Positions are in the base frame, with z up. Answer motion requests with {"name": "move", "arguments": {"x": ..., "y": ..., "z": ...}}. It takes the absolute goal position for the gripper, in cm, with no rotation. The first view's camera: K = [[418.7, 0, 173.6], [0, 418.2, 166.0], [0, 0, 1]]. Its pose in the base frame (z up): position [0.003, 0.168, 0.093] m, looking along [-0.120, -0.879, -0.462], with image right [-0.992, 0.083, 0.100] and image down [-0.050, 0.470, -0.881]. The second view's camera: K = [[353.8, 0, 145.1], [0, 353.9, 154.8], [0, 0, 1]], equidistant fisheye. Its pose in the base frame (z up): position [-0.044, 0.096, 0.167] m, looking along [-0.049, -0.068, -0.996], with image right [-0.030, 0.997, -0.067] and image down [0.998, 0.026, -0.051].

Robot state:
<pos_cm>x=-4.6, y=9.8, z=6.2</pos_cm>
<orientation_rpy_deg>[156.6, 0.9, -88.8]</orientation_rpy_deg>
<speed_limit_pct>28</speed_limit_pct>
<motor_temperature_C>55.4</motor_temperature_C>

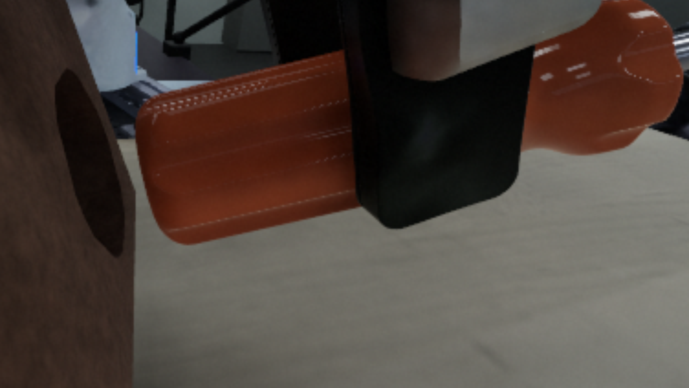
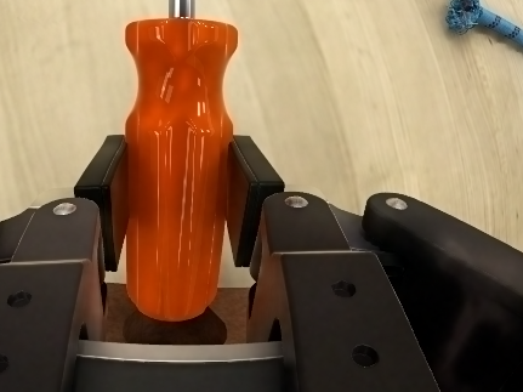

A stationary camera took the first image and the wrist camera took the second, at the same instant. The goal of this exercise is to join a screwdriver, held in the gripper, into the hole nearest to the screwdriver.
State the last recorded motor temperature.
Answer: 55.4 C

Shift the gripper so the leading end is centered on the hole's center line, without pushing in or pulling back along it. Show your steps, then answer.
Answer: Now at x=-4.6, y=9.8, z=6.2
Move by x=0.2, y=0.2, z=0.6
x: -4.6 + 0.2 = -4.4
y: 9.8 + 0.2 = 10.0
z: 6.2 + 0.6 = 6.8
Final answer: {"name": "move", "arguments": {"x": -4.4, "y": 10.0, "z": 6.8}}

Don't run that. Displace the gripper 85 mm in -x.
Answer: {"name": "move", "arguments": {"x": -13.1, "y": 9.8, "z": 6.2}}
